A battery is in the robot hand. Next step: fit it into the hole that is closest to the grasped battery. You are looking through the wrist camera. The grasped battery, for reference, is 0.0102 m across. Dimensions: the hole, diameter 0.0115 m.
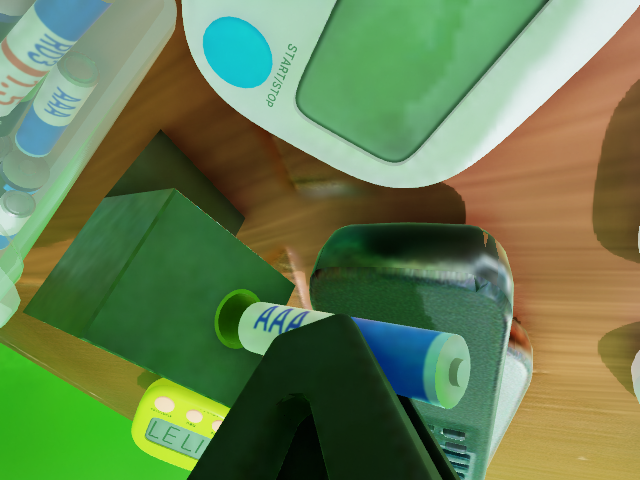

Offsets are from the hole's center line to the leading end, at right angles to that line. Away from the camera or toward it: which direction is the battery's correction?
Away from the camera.
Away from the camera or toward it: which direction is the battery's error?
Toward the camera.
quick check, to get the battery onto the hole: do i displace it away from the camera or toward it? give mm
away from the camera, 2.6 mm
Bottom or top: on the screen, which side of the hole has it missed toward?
bottom
